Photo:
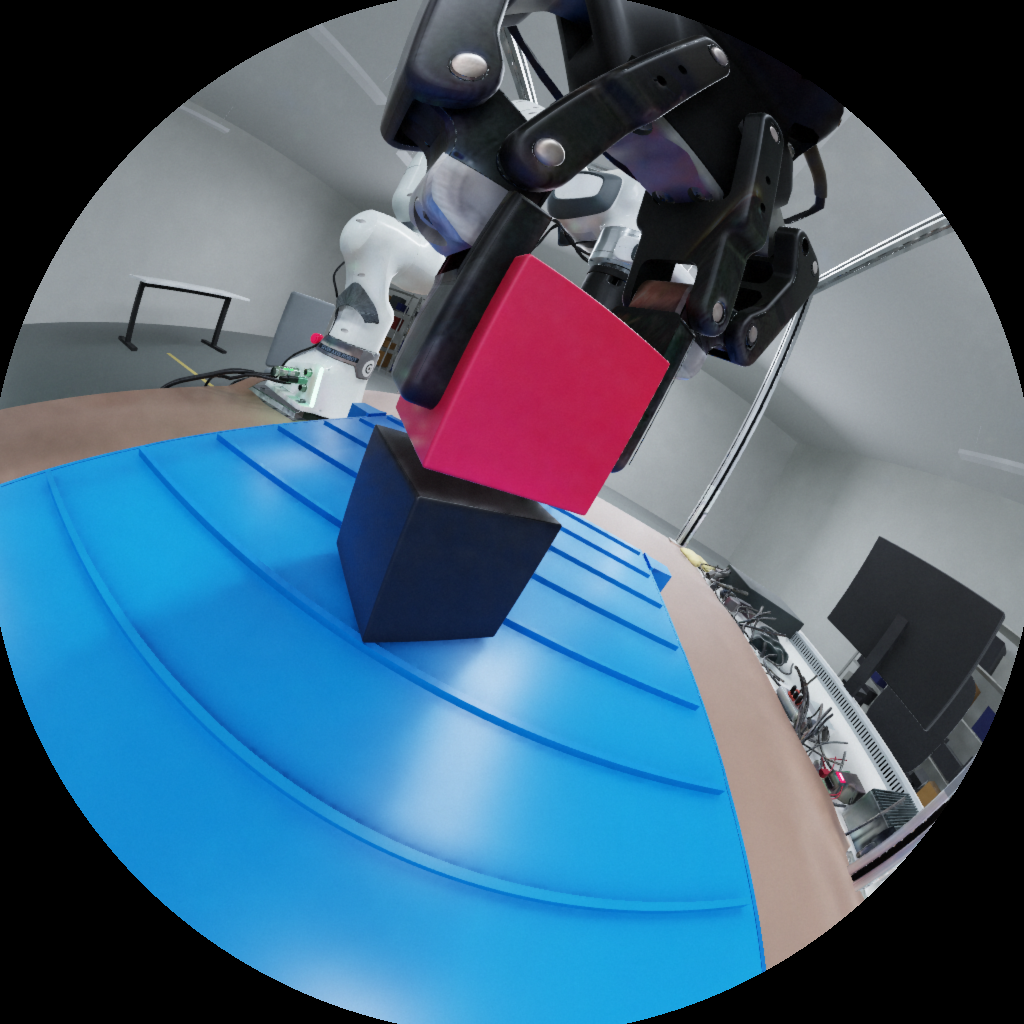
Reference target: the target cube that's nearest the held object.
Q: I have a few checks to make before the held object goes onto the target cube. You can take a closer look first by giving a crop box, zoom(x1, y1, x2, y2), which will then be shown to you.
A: zoom(270, 200, 690, 620)
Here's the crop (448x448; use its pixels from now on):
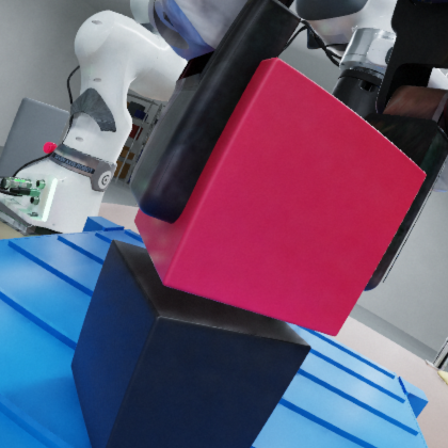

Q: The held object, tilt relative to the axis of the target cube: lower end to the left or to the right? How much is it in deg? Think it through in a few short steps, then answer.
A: Lower end at (226, 274)
30 mm back along its center line: (296, 137)
If it were straight, that would be at (296, 137)
The difference has a component of 0.6 px to the left
At about 5.3 px/mm, that's 0.6 / 5.3 = 0.1 mm
Its upper end leans asin(0.1 / 30) = 0° that way
So: 0°

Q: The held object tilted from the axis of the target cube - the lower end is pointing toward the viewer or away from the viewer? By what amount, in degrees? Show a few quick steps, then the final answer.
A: If it were straight, the held object would be seen about 77° from end-on
It's seen about 77° from end-on
Its upper end leans 77 - 77 = 0°
So: 0°

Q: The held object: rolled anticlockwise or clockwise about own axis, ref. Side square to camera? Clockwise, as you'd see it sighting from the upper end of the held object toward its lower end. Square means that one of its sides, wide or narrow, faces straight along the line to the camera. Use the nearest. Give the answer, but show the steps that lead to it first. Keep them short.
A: Across its lower end, its midline runs from (143, 246) to (293, 297)
Square to the camera, that would run from (147, 236) to (304, 312)
So it's rolled about 28° anticlockwise
So: Anticlockwise

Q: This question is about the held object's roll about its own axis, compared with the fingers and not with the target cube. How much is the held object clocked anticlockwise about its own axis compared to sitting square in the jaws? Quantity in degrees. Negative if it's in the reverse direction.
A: -2

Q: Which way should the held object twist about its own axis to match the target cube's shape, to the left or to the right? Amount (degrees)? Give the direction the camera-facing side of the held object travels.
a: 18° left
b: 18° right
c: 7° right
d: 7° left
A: c

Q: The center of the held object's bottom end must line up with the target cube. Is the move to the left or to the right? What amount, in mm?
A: Left, 2.1 mm

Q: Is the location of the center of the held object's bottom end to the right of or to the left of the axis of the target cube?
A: Right

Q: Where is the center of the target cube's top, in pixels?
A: (207, 289)

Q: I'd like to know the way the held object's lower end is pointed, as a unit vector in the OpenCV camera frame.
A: [-0.45, 0.83, 0.32]

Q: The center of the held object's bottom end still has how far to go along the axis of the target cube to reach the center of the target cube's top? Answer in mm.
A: 5.1 mm

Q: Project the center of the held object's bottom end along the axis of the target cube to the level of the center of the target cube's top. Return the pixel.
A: (215, 296)
